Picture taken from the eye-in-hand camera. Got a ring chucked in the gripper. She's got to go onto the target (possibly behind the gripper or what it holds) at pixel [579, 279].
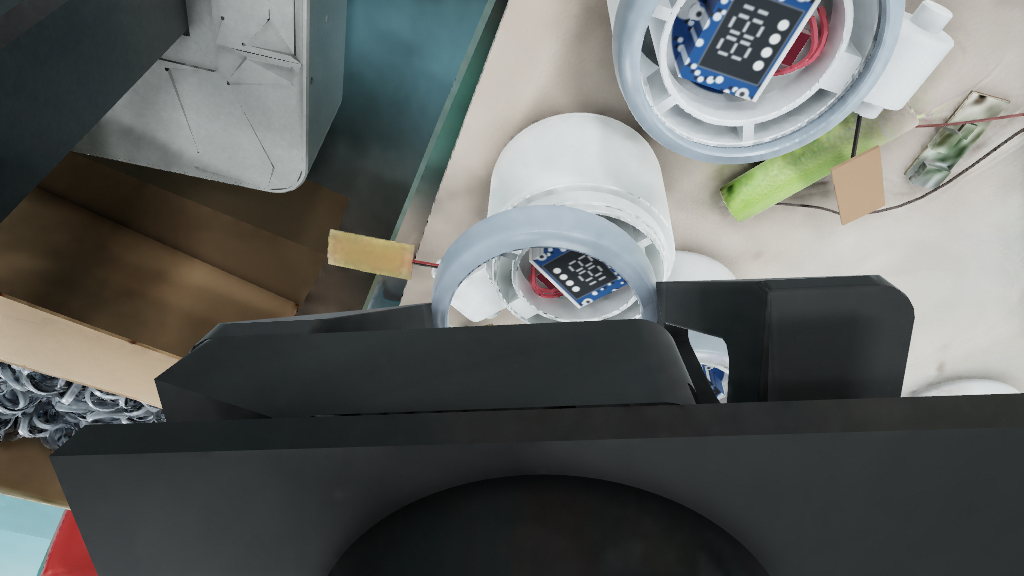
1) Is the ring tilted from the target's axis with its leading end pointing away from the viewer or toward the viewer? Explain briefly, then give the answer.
If it were straight, the ring would be seen about 46° from end-on
It's seen about 38° from end-on
Its tail end leans 46 - 38 = 8° toward the viewer, so its leading end points away from the viewer
Answer: Away
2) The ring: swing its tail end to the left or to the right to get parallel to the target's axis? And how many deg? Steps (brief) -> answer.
Leading end at [543, 302]
10 mm back along its center line: [543, 326]
If it were straight, that would be at [543, 330]
The difference has a component of 0.5 px to the right
At about 3.9 px/mm, that's 0.5 / 3.9 = 0.1 mm
Its tail end leans asin(0.1 / 10) = 1° that way, so its leading end points to the left
Answer: Left, 1°
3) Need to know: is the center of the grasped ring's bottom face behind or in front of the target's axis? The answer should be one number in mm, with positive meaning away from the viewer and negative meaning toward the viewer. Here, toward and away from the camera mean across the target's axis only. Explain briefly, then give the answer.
Leading end at [543, 302], target at [579, 279]
Gap along the axis ≈ 17.8 mm
Pushed straight on, it lands at [544, 258]
Its miss has a component of 21.8 px toward the viewer
Scale that way ≈ 2.5 px/mm
Offset = 21.8 / 2.5 = 8.7 mm
Answer: -8.7
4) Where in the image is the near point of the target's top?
[579, 209]
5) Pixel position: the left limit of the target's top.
[492, 280]
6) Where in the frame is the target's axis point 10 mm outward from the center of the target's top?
[580, 303]
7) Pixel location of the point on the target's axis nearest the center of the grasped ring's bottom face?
[581, 323]
